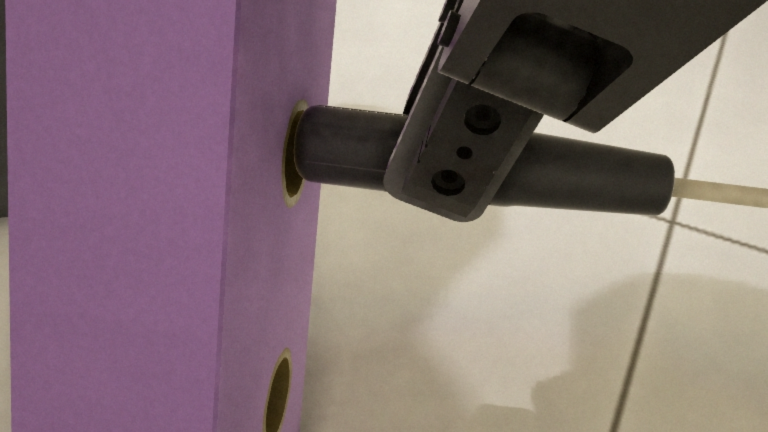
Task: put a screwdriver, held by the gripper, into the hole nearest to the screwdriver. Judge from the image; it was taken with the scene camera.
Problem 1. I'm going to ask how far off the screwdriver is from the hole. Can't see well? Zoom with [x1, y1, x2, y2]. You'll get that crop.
[220, 0, 550, 330]
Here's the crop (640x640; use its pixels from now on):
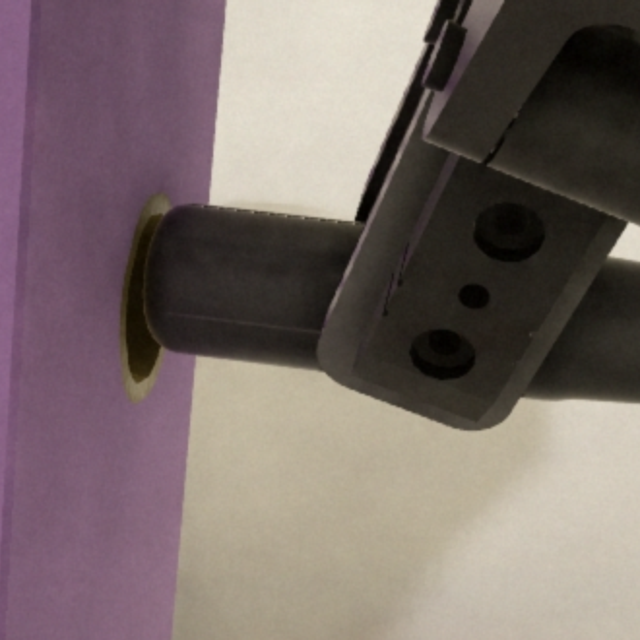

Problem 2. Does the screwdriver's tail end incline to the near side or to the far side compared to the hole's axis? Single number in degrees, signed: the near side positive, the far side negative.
1

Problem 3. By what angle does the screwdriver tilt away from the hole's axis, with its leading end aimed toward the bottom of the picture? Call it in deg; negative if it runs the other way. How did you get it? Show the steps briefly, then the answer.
Leading end at x=156, y=274
50 mm back along its center line: x=579, y=326
If it were straight, that would be at x=579, y=326
The difference has a component of 0.3 px toward the top of the picture
At about 8.76 px/mm, that's 0.3 / 8.76 = 0.0 mm
Its tail end leans asin(0.0 / 50) = 0° that way
Answer: 0

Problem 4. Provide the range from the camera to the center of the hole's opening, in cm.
16.5 cm

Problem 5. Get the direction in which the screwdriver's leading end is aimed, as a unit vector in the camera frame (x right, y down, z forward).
[-0.98, -0.13, 0.12]

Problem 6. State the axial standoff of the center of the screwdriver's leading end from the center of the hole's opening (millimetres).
0.8 mm

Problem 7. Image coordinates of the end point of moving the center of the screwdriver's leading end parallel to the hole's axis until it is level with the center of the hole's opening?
x=149, y=273
